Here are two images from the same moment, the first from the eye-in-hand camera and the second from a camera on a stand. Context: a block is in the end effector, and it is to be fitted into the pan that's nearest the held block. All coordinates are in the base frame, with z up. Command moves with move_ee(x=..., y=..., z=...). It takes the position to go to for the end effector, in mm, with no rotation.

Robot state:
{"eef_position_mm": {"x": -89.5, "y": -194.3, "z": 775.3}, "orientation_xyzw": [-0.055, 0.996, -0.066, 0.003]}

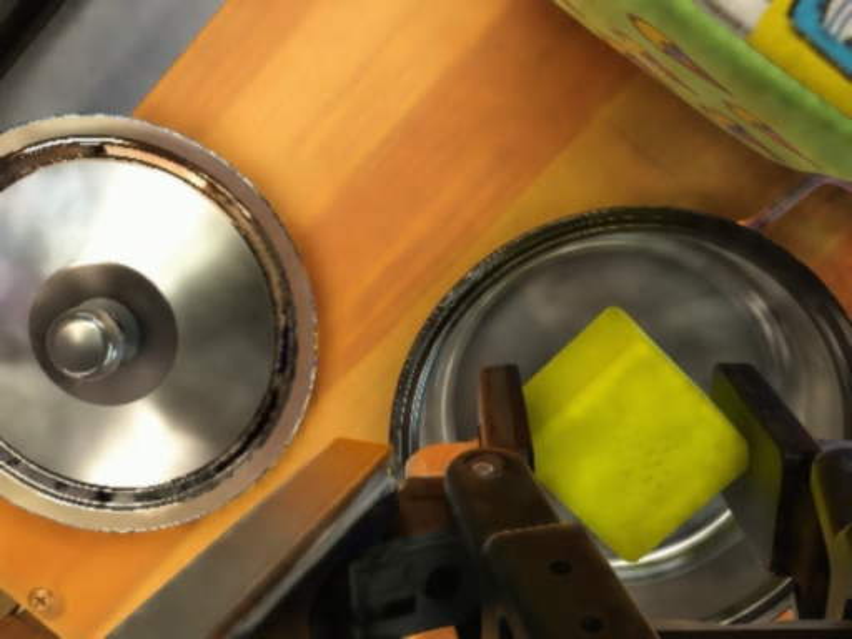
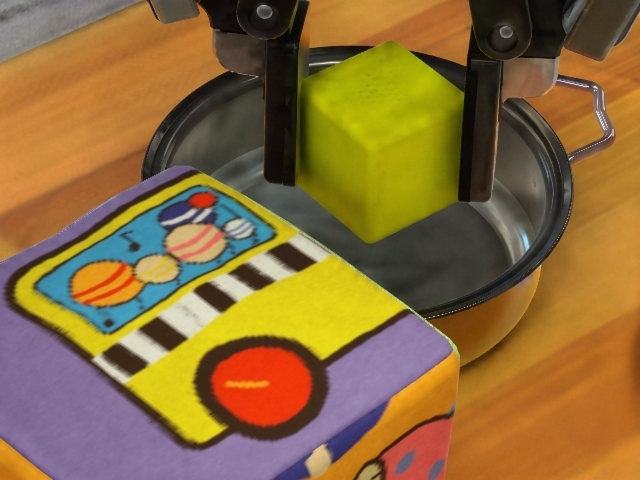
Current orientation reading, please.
[-0.055, 0.996, -0.066, 0.003]

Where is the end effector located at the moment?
{"x": -89.5, "y": -194.3, "z": 775.3}

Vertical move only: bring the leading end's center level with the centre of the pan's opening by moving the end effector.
move_ee(x=-89.5, y=-194.3, z=768.9)
